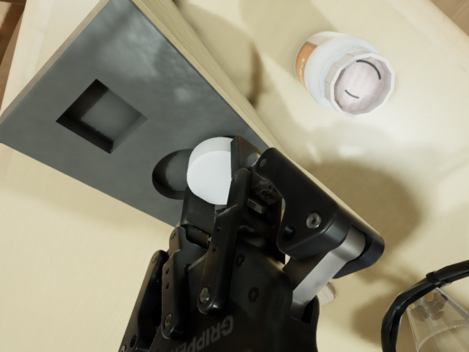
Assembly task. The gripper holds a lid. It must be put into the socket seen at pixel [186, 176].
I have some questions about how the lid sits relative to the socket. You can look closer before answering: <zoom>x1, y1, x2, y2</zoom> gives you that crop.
<zoom>80, 20, 290, 230</zoom>
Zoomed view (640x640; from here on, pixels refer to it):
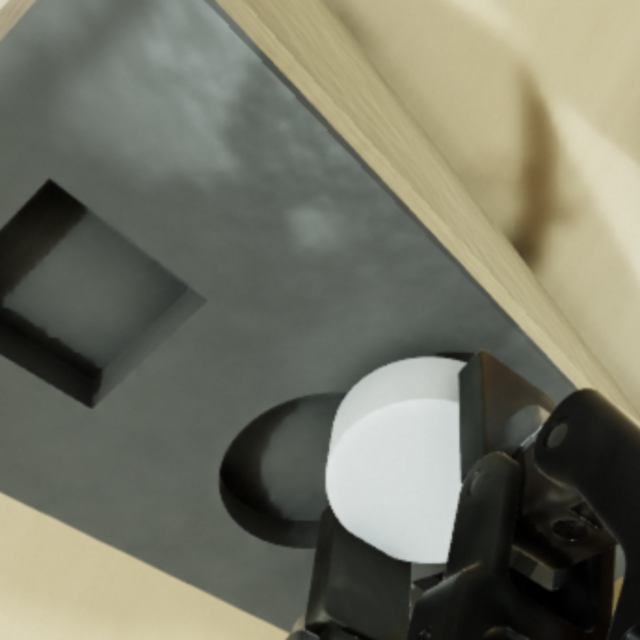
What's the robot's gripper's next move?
Tilt the lid's rear end 14 deg right and 8 deg away from the camera, pivoting on its leading end. Shift the lid 25.6 mm left and 7.0 mm away from the camera. Then slide it straight in.
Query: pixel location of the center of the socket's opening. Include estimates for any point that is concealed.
(324, 476)
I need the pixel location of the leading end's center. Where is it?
(431, 442)
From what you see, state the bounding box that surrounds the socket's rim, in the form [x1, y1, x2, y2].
[219, 393, 423, 548]
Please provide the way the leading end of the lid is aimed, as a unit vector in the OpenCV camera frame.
[-0.02, -0.61, 0.79]
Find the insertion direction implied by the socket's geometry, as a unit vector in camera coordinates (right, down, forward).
[-0.28, -0.65, 0.70]
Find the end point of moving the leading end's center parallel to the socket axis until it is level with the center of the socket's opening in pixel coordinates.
(422, 421)
